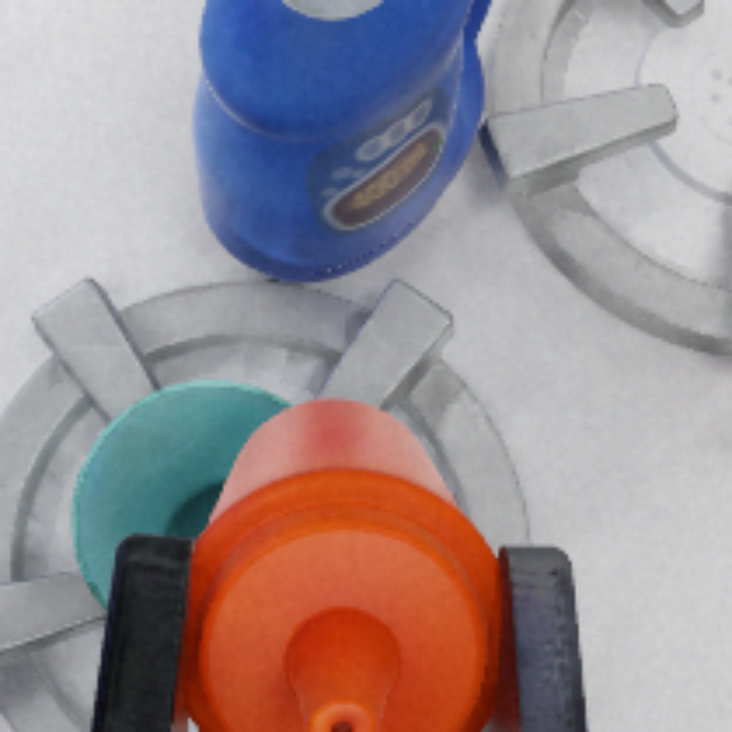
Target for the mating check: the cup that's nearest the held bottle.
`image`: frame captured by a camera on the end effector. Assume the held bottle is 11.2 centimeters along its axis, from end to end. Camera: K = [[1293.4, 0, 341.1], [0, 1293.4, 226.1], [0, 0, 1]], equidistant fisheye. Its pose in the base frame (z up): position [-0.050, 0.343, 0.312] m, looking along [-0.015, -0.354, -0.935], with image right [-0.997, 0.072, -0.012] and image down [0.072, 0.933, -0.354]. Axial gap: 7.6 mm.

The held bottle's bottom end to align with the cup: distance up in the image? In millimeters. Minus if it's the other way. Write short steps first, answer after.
Bottom at (333, 503), cup at (210, 516)
Gap along the axis ≈ 7.6 mm
Pushed straight in, it lands at (333, 509)
Its miss has a component of 7.6 px up in the image
Scale that way ≈ 5.76 px/mm
Offset = 7.6 / 5.76 = 1.3 mm
Answer: -1.3

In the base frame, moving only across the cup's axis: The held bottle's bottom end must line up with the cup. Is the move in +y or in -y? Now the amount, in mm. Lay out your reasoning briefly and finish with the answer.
Move right ≈ -21.1 mm, along [-1.00, 0.07, 0.00]
Move down in the image ≈ 1.3 mm, along [0.07, 1.00, 0.00]
y: -21.1 × 0.07 + 1.3 × 1.0 = -0.2 mm
Answer: -y, 0.2 mm

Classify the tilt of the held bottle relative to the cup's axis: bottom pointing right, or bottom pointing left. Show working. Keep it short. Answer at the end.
Bottom at (333, 503)
50 mm back along its center line: (336, 566)
If it were straight, that would be at (326, 445)
The difference has a component of 10.7 px right
At about 7.89 px/mm, that's 10.7 / 7.89 = 1.4 mm
Its upper end leans asin(1.4 / 50) = 2° that way, so its bottom points left
Answer: Left

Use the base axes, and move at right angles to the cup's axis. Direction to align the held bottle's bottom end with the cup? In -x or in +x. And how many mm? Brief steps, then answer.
Move right ≈ -21.1 mm, along [-1.00, 0.07, 0.00]
Move down in the image ≈ 1.3 mm, along [0.07, 1.00, 0.00]
x: -21.1 × -1.0 + 1.3 × 0.07 = 21.2 mm
Answer: +x, 21.2 mm

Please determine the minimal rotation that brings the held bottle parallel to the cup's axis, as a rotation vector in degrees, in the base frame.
[18, 0, 0]

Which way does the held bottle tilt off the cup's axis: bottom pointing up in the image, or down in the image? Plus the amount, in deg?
Up, 18°

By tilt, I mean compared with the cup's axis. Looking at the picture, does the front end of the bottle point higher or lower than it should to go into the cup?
higher

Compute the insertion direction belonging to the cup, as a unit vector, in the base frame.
[0.00, 0.00, -1.00]

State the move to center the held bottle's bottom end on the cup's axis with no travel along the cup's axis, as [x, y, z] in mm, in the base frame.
[21.2, -0.2, 0.0]
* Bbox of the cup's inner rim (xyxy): [78, 386, 345, 650]
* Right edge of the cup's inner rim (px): (346, 517)
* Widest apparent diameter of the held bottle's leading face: 212 px
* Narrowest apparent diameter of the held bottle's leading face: 206 px
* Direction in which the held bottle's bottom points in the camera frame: [-0.02, 0.05, 1.00]
